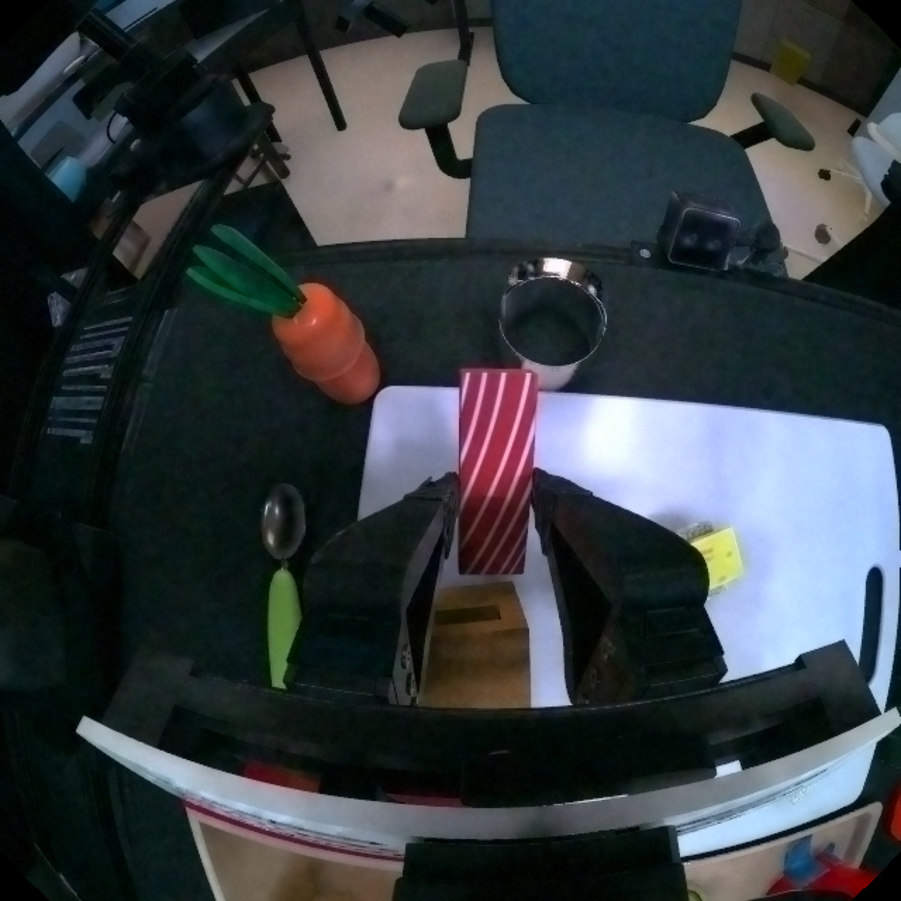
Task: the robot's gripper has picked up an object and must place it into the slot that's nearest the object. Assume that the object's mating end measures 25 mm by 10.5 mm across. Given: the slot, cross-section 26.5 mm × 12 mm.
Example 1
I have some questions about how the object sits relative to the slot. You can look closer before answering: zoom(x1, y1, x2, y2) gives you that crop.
zoom(300, 320, 650, 670)
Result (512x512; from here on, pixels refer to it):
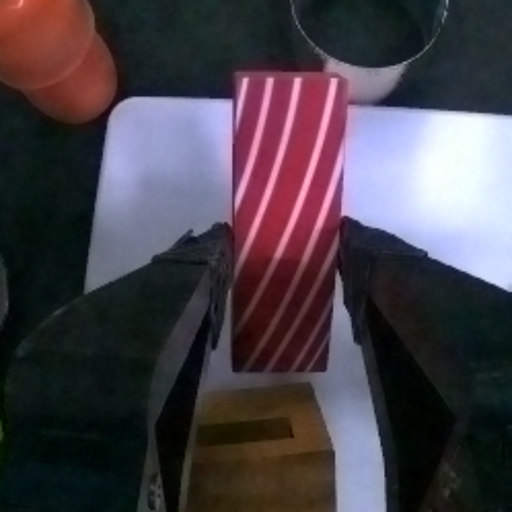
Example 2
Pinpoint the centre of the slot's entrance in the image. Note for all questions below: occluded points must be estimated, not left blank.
(240, 432)
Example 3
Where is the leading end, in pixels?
(277, 363)
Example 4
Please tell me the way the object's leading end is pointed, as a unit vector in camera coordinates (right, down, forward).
[0.00, 0.95, 0.32]
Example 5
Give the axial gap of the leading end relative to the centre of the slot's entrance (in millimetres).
14 mm
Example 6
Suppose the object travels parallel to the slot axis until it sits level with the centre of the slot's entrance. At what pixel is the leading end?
(281, 411)
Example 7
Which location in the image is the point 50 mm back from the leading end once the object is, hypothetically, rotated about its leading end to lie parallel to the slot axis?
(260, 176)
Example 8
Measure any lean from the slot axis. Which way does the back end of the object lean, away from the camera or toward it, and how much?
Toward the camera, 13 degrees.
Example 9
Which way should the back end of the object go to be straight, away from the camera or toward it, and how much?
Away from the camera, 13 degrees.
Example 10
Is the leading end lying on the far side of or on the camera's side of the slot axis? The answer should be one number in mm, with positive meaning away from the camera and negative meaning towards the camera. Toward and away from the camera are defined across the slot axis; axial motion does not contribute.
10
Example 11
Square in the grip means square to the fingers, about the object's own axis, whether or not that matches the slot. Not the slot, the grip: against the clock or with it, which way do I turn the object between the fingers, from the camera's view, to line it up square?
with
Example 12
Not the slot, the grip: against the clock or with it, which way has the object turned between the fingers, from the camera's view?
against
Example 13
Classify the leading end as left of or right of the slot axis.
Right
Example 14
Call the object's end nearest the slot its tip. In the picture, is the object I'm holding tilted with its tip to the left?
Yes
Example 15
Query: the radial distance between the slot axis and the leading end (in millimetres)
15 mm
